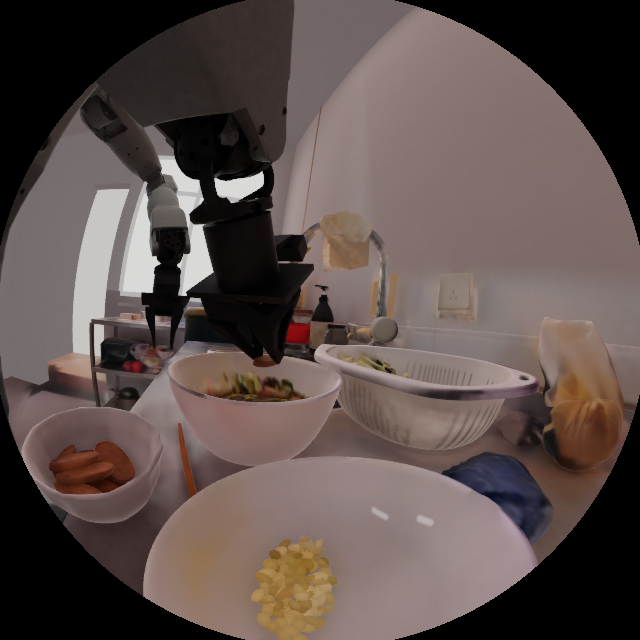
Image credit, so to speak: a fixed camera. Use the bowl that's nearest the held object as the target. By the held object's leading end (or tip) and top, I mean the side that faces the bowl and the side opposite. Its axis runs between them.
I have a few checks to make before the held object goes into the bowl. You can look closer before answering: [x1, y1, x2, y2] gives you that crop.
[50, 210, 350, 510]
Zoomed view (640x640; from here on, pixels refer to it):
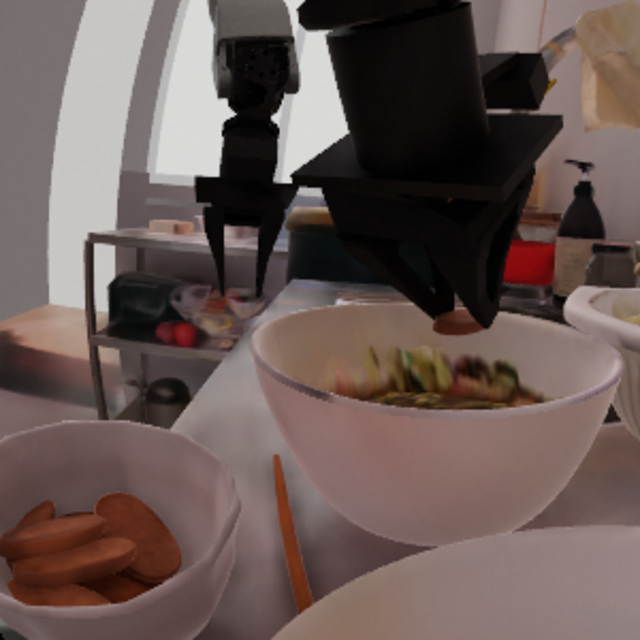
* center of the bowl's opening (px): (437, 340)
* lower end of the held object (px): (464, 326)
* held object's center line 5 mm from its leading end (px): (464, 316)
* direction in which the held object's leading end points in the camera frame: [-0.09, 1.00, 0.00]
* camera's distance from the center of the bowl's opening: 23.6 cm
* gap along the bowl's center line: 3.1 mm
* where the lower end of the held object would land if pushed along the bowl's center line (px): (463, 331)

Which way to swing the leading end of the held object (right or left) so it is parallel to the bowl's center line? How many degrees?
0 degrees

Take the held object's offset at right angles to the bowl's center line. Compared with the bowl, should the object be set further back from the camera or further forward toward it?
Further forward
